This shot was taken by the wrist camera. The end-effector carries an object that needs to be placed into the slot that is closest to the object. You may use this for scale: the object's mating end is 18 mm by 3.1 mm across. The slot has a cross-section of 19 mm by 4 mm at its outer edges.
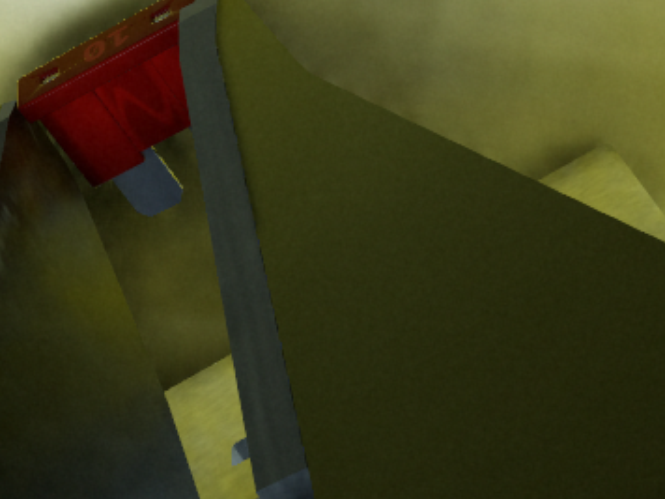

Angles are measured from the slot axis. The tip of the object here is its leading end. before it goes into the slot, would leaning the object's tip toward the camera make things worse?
no
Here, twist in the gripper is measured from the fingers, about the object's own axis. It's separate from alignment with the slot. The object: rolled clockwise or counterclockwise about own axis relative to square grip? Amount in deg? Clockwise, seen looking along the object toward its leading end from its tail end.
0°
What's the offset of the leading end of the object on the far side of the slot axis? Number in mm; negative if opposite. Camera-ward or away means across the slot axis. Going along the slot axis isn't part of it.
5.2
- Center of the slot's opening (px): [312, 411]
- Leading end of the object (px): [206, 186]
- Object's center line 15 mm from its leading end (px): [128, 79]
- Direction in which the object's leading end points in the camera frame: [0.51, 0.72, 0.47]
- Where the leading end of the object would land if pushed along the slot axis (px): [332, 368]
